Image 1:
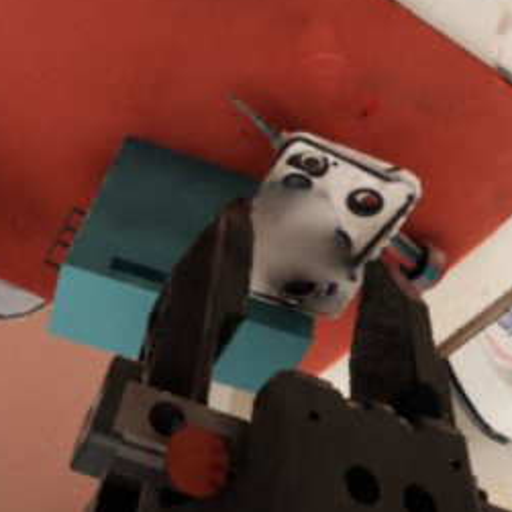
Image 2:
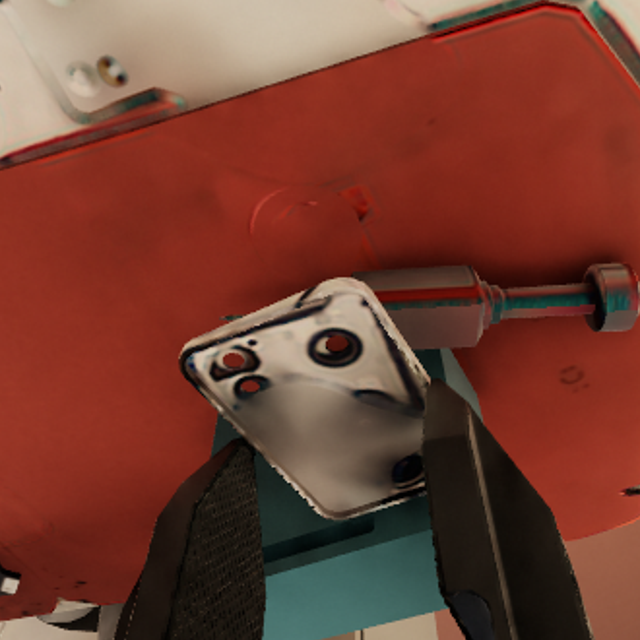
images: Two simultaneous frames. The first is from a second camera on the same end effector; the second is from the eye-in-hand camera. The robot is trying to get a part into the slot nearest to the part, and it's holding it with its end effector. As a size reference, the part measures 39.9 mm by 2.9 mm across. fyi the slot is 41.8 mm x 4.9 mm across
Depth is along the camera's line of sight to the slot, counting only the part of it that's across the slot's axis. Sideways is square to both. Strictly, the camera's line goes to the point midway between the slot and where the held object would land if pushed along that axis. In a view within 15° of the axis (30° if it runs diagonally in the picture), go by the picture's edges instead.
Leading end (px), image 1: [276, 301]
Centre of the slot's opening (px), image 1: [179, 283]
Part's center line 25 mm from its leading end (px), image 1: [305, 250]
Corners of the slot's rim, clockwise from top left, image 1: [113, 255], [246, 297], [243, 309], [108, 267]
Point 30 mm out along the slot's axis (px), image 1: [206, 214]
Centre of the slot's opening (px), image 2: [296, 545]
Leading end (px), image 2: [406, 496]
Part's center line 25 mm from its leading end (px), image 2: [356, 435]
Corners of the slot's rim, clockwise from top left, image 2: [227, 558], [373, 513], [374, 531], [225, 575]
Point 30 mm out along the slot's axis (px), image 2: [226, 478]
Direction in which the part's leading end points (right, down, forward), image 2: [0.49, 0.66, 0.57]
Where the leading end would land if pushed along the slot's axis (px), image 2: [409, 500]
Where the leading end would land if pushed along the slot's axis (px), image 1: [274, 305]

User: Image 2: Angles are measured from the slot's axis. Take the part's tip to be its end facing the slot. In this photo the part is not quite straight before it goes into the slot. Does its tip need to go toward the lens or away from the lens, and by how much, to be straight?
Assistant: Toward the lens, 2°

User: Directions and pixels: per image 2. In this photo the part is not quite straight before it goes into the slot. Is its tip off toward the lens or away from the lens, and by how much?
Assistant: Away from the lens, 2°

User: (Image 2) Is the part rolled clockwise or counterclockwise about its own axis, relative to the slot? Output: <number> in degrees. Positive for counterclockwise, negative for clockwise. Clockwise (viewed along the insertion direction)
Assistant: +1

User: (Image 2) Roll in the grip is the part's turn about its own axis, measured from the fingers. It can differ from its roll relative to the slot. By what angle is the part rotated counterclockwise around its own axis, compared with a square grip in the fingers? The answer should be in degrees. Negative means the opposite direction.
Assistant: 0

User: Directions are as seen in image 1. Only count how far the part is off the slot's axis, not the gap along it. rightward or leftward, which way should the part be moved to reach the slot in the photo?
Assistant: leftward
